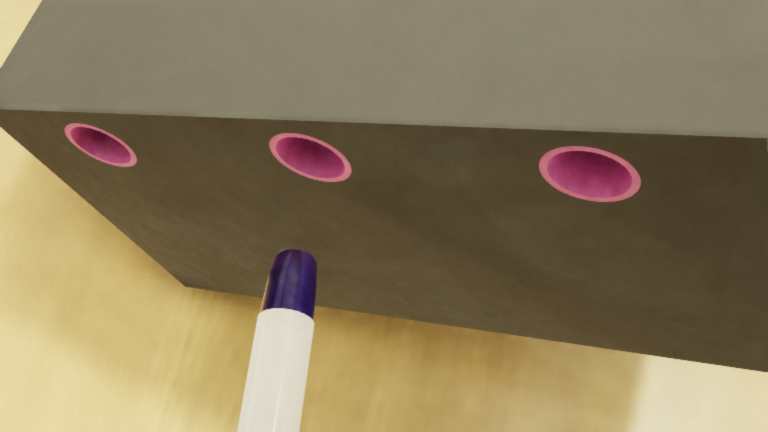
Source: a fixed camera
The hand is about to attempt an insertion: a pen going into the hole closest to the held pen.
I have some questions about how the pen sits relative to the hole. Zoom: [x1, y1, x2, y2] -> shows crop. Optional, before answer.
[130, 42, 520, 432]
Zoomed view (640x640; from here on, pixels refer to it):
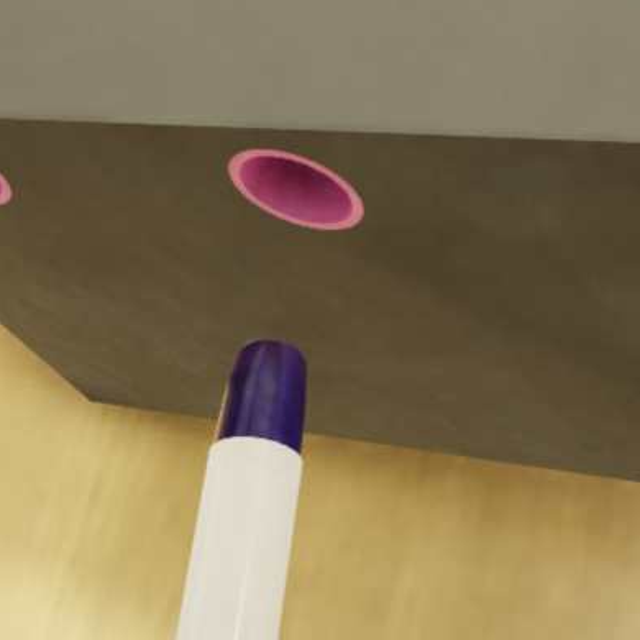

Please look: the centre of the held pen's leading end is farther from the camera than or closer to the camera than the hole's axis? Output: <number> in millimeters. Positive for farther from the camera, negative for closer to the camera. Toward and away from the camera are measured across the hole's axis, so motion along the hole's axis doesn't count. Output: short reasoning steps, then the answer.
Leading end at [274, 346], hole at [295, 190]
Gap along the axis ≈ 18.6 mm
Pushed straight in, it lands at [326, 213]
Its miss has a component of 9.6 px farther from the camera
Scale that way ≈ 3.73 px/mm
Offset = 9.6 / 3.73 = 2.6 mm
Answer: 2.6

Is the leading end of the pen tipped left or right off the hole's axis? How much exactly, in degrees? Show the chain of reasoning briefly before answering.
Leading end at [274, 346]
30 mm back along its center line: [233, 590]
If it were straight, that would be at [179, 587]
The difference has a component of 50.5 px right
At about 9.37 px/mm, that's 50.5 / 9.37 = 5.4 mm
Its tail end leans asin(5.4 / 30) = 10° that way, so its leading end points left
Answer: 10° left

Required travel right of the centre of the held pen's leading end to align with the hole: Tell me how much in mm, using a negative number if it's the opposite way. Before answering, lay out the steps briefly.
Leading end at [274, 346], hole at [295, 190]
Gap along the axis ≈ 18.6 mm
Pushed straight in, it lands at [326, 213]
Its miss has a component of 36.6 px right
Scale that way ≈ 8.31 px/mm
Offset = 36.6 / 8.31 = 4.4 mm
Answer: -4.4

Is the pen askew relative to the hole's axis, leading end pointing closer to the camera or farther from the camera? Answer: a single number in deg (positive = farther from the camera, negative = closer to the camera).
9

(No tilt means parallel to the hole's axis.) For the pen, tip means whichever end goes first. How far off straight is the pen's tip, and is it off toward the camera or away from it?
9°, away from the camera

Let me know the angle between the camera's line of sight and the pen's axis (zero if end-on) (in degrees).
61

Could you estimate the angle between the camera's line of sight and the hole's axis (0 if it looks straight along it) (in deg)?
63

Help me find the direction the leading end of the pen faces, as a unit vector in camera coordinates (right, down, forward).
[0.09, -0.84, 0.53]
